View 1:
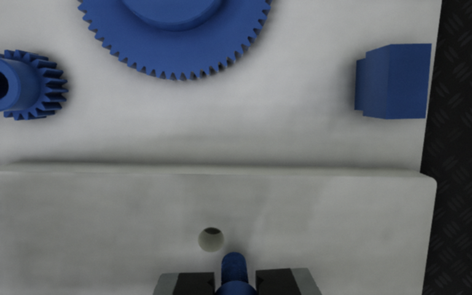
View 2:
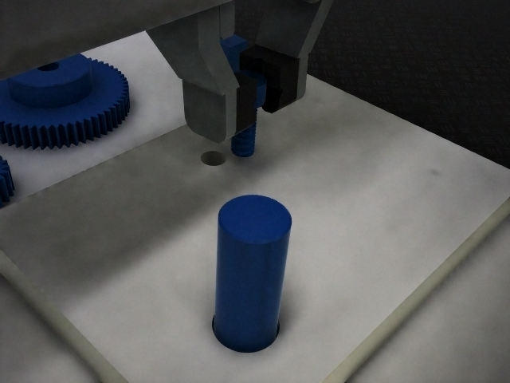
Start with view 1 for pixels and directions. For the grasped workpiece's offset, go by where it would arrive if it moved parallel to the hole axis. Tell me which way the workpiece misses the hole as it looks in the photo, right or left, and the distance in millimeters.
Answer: Right, 8 millimeters
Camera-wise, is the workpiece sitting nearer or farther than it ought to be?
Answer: farther
